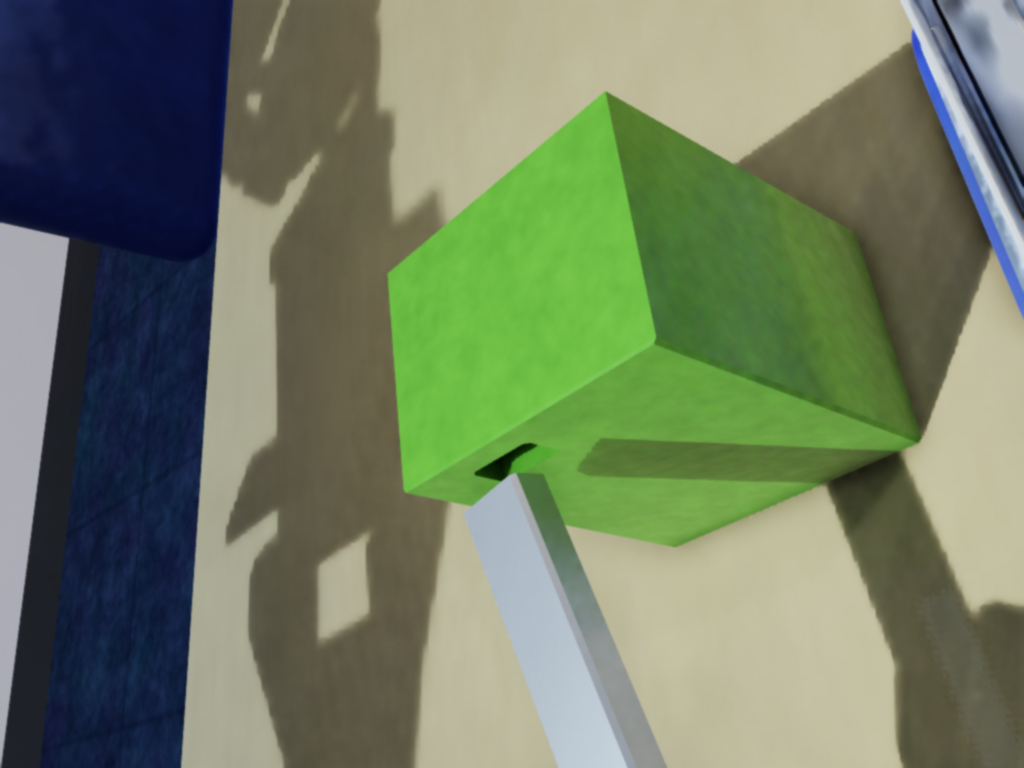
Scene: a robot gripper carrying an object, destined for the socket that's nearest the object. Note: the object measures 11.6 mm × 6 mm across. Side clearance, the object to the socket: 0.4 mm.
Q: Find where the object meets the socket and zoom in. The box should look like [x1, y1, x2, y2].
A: [220, 238, 750, 768]
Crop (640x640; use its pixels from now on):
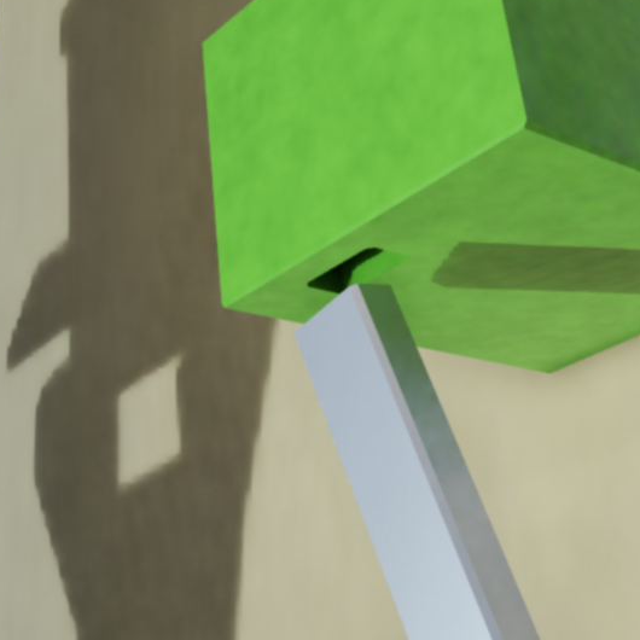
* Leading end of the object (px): [339, 310]
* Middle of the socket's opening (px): [357, 271]
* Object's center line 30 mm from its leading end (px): [440, 563]
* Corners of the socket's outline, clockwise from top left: [302, 285], [370, 246], [412, 257], [344, 295]
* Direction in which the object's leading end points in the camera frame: [-0.35, -0.82, 0.45]
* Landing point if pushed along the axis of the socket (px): [333, 257]
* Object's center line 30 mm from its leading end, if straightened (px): [372, 581]

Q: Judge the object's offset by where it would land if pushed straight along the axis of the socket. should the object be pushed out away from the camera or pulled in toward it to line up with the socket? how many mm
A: pushed out away from the camera, 4.9 mm

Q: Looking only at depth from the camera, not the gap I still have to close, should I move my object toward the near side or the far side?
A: Toward the far side.

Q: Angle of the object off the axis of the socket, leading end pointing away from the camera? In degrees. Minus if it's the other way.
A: 0

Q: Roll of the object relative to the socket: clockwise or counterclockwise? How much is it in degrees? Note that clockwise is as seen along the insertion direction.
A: Clockwise, 1 degree

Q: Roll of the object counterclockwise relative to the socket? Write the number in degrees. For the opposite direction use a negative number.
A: -1
